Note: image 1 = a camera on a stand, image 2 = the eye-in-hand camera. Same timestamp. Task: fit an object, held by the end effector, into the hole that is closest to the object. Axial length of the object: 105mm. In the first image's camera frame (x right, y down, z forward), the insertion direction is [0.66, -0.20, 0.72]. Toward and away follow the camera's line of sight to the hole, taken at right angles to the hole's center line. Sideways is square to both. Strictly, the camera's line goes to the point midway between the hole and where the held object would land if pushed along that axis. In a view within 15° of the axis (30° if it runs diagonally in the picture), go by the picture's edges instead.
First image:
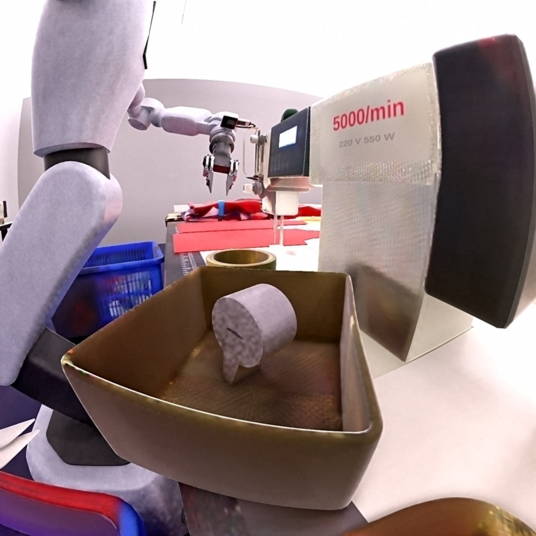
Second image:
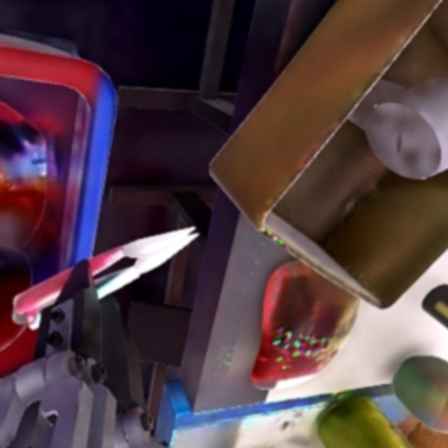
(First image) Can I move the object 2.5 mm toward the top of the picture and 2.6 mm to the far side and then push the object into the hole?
Not yet. That move goes the wrong way. Swing the object's rear end 10 degrees toward the top of the picture, pivoting on its leading end. Shift the object 2.5 mm toward the top of the picture and 2.6 mm to the near side. Then guide it straight in.
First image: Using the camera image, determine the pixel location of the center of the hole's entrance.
[234, 333]
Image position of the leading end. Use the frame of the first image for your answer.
[37, 424]
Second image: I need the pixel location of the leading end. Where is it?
[196, 230]
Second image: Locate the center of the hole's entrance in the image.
[399, 141]
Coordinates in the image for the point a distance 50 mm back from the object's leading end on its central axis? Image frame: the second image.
[106, 274]
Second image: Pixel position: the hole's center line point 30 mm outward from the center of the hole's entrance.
[343, 167]
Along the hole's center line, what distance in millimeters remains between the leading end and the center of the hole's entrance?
105.3 mm
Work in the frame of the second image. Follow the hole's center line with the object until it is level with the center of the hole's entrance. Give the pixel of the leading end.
[392, 138]
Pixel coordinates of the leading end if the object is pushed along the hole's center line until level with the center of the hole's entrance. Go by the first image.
[234, 338]
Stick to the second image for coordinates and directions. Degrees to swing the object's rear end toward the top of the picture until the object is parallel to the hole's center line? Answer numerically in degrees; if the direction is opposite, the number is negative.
0
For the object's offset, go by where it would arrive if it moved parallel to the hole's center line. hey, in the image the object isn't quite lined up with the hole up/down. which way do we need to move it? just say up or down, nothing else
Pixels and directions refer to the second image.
down
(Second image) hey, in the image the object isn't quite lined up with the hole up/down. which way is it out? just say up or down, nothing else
up
